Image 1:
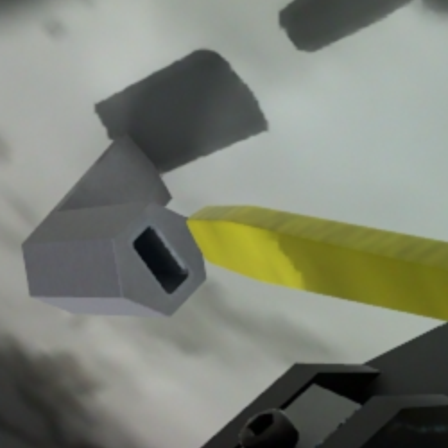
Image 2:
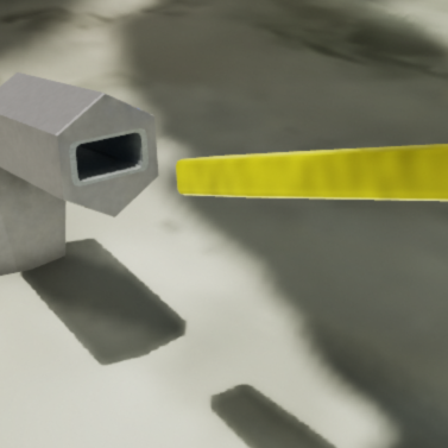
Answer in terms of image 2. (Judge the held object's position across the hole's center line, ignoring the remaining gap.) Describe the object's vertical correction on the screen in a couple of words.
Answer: Move it down
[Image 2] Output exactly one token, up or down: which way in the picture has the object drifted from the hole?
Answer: up
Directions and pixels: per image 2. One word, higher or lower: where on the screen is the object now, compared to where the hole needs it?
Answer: higher
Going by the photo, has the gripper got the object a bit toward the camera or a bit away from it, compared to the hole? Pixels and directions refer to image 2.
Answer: A bit away from the camera, 5.0 mm.
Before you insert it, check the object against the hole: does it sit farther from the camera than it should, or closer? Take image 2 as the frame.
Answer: Farther
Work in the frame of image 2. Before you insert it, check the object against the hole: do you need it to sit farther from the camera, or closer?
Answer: Closer
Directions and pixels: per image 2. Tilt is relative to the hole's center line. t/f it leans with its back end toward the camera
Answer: true
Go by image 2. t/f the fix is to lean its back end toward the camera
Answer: false
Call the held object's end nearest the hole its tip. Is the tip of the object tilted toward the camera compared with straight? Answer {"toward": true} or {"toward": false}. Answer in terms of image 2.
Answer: {"toward": false}
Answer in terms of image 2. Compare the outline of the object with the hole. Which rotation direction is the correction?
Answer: Counterclockwise
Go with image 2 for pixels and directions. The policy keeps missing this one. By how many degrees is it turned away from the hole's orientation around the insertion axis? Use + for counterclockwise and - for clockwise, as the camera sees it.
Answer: -7°
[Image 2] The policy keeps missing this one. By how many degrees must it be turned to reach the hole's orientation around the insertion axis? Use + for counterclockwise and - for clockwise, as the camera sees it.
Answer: 7°
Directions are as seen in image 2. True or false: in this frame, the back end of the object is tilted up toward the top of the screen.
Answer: True
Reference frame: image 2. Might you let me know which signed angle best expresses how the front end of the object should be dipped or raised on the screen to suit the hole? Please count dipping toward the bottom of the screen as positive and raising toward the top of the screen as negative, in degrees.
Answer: -11°
